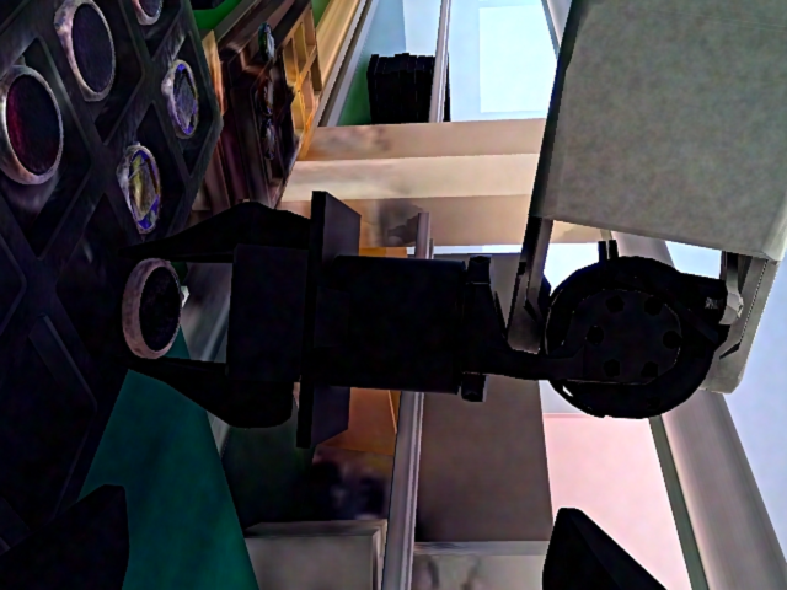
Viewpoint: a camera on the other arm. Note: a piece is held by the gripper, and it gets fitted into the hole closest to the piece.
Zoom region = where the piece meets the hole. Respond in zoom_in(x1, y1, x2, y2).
zoom_in(0, 150, 390, 540)
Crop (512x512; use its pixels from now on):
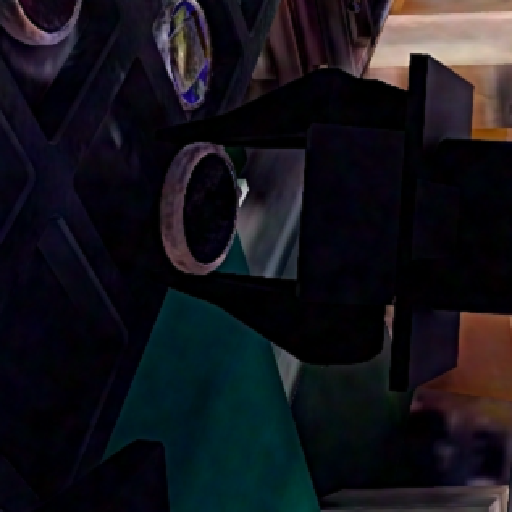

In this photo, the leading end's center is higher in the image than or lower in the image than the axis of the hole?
Lower

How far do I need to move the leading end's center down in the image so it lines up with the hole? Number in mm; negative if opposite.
-10.0

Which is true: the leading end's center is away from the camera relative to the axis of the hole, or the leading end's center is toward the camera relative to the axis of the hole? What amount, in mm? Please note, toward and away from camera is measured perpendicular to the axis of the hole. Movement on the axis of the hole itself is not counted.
3.3 mm away

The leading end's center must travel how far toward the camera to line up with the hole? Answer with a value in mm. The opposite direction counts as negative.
3.3

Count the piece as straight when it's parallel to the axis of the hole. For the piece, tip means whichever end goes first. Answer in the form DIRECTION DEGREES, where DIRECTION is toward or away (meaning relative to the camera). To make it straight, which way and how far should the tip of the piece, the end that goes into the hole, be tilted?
toward 4.9

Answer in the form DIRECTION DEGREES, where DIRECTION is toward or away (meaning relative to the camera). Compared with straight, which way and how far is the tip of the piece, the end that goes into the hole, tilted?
away 4.9

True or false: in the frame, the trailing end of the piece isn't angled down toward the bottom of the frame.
False

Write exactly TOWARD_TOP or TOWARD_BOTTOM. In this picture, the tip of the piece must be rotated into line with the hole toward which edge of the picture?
TOWARD_BOTTOM
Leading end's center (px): (189, 207)
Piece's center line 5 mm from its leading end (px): (203, 208)
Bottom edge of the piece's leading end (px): (186, 271)
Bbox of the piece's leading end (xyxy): [155, 143, 220, 271]
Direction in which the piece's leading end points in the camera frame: [-0.98, -0.05, 0.19]
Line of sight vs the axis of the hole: 63.8°
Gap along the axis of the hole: 15.9 mm
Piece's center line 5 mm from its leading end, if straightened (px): (203, 207)
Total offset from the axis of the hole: 10.6 mm
